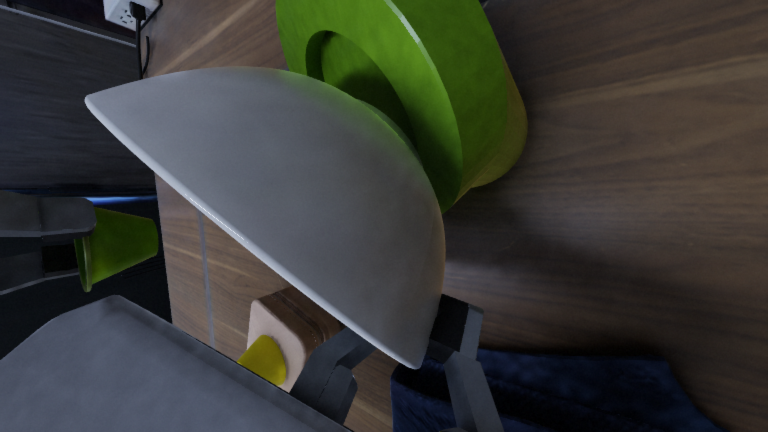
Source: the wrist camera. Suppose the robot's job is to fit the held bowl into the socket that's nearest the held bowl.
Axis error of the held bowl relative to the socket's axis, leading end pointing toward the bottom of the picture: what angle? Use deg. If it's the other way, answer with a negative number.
-8
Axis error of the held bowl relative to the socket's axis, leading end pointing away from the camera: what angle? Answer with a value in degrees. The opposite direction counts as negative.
+3
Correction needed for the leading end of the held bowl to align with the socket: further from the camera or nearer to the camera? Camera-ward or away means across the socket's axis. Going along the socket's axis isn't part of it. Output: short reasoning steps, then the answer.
Leading end at (375, 151), socket at (358, 123)
Gap along the axis ≈ 4.6 mm
Pushed straight in, it lands at (382, 146)
Its miss has a component of 6.9 px nearer to the camera
Scale that way ≈ 0.87 px/mm
Offset = 6.9 / 0.87 = 7.9 mm
Answer: Further
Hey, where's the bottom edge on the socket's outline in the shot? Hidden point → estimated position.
(402, 188)
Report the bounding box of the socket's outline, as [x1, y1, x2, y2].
[305, 30, 418, 188]
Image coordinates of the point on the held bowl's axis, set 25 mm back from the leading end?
(342, 185)
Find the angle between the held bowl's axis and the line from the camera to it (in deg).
63°
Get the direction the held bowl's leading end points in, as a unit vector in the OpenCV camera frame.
[0.61, -0.73, 0.30]
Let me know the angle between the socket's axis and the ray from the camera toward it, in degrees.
64°
